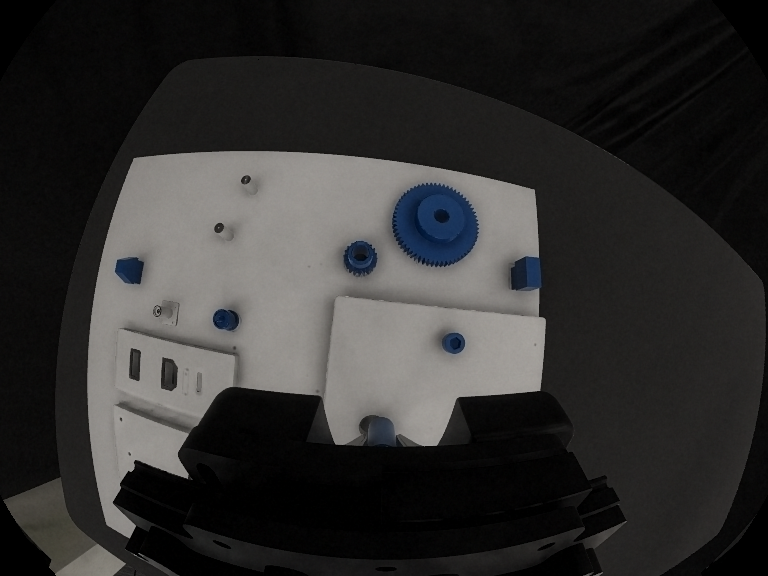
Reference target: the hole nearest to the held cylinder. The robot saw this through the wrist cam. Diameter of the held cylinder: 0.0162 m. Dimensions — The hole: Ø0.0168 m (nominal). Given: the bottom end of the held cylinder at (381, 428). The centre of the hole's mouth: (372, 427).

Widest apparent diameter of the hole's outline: 27 px
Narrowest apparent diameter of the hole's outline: 24 px
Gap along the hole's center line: 0.20 cm
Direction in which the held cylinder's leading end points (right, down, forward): [-0.01, 0.16, 0.99]
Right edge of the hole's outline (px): (385, 425)
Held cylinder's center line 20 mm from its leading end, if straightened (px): (384, 438)
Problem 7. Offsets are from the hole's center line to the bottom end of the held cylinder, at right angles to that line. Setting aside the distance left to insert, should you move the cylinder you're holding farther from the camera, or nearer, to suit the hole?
Nearer
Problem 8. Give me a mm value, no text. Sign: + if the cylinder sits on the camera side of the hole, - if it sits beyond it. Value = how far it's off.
-1.2
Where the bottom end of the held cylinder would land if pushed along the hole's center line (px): (381, 427)
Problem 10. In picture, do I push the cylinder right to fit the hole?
No
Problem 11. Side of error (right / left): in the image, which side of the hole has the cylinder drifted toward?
Right
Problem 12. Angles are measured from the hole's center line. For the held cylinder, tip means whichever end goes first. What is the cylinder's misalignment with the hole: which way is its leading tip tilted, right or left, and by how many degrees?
Right, 4 degrees
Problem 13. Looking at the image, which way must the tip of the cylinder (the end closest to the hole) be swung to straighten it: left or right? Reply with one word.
left
